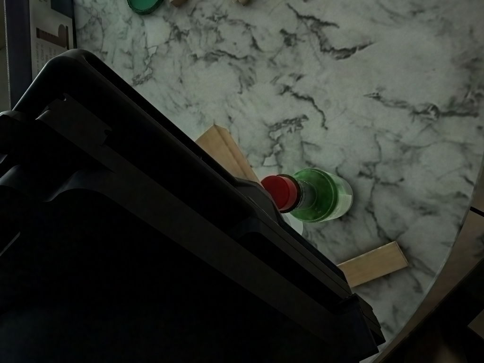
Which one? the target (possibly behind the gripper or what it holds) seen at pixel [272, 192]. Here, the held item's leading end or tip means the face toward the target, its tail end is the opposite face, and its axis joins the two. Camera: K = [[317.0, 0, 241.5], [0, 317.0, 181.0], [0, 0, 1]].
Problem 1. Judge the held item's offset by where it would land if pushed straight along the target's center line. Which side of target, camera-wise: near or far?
Far.

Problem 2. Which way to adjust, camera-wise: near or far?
Near.
